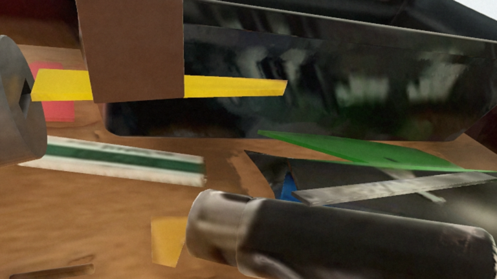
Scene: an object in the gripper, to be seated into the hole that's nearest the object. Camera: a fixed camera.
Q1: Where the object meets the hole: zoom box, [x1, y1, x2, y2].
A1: [0, 30, 120, 150]
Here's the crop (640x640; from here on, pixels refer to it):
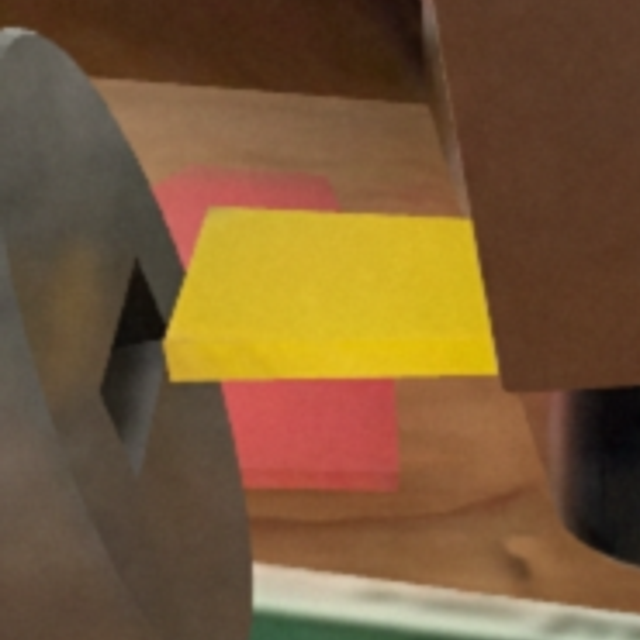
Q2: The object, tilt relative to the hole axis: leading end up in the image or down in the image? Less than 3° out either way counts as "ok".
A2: up
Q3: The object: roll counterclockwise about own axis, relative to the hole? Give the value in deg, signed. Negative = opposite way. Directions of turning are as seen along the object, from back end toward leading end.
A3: 6.9
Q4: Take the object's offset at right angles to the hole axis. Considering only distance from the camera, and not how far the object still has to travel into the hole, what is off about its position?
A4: It is too close to the camera
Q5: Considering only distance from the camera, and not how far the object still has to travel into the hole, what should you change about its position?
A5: Move it farther from the camera
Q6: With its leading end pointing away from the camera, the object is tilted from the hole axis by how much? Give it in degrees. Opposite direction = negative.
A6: -0.4
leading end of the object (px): [189, 290]
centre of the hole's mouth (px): [137, 363]
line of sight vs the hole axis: 76.3°
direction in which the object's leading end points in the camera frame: [-0.97, 0.02, -0.25]
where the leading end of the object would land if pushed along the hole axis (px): [112, 305]
